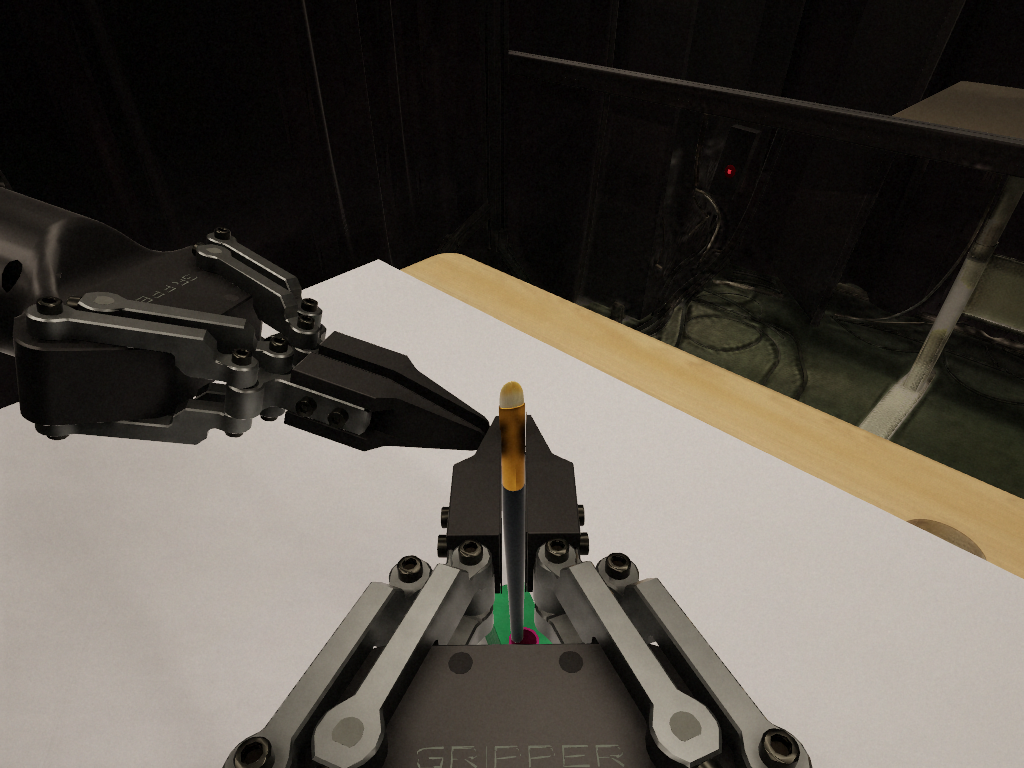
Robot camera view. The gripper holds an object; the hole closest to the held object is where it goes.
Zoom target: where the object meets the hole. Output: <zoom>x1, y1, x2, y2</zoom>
<zoom>470, 590, 570, 690</zoom>
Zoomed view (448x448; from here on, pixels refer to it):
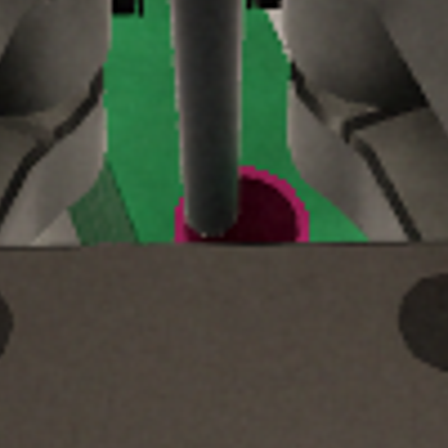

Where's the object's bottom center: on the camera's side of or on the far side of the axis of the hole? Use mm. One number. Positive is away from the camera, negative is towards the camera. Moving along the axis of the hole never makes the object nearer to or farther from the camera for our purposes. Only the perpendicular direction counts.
-2

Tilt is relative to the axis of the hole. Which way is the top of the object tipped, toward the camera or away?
toward

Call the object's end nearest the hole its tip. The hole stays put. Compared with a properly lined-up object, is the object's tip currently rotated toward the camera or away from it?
The tip is rotated 5.1° away from the camera.

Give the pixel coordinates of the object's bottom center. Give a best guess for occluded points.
x=211, y=214

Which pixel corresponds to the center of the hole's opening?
x=241, y=228

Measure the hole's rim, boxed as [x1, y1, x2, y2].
[184, 176, 298, 282]

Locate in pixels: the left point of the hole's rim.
x=183, y=227

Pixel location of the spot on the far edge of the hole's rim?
x=241, y=176

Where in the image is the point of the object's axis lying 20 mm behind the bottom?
x=209, y=114

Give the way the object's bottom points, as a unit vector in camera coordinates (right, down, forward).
[0.02, 0.74, 0.67]

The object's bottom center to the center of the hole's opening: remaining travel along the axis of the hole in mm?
6 mm

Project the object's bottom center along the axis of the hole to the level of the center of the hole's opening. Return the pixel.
x=211, y=246
